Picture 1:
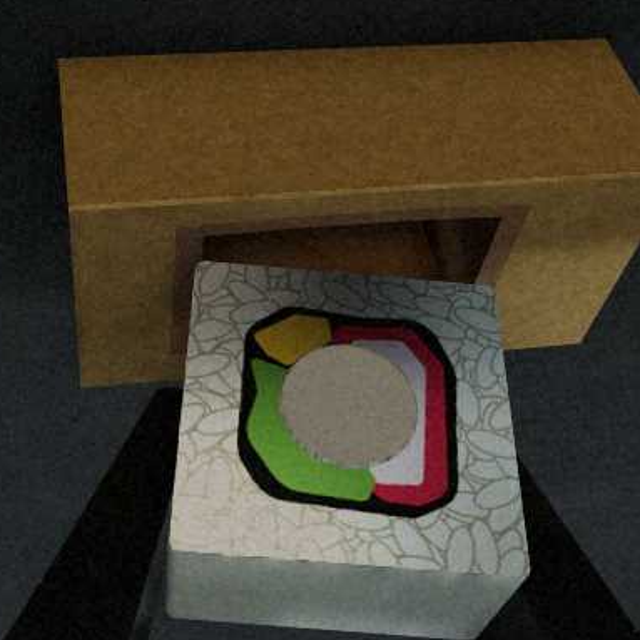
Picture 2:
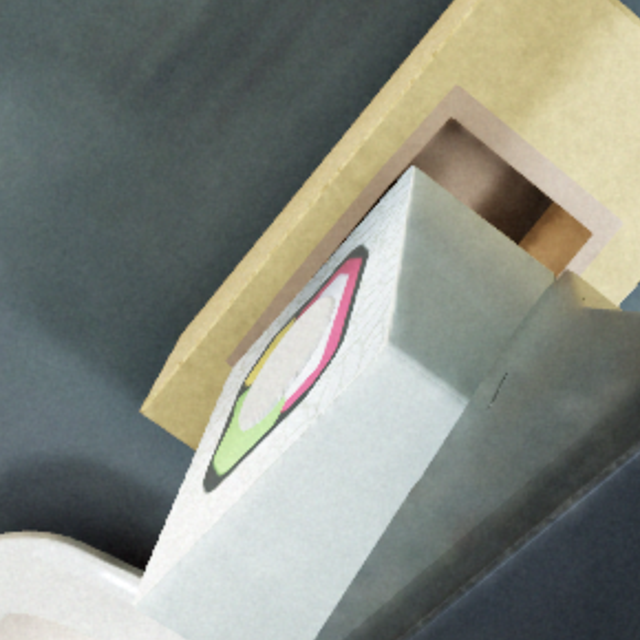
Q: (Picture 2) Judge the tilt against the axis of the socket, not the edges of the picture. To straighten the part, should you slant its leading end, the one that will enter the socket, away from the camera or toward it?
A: away

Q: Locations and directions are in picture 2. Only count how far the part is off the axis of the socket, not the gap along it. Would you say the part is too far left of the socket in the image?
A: Yes

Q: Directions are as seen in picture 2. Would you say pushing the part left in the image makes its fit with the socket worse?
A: Yes

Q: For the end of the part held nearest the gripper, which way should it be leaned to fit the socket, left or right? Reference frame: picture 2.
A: right
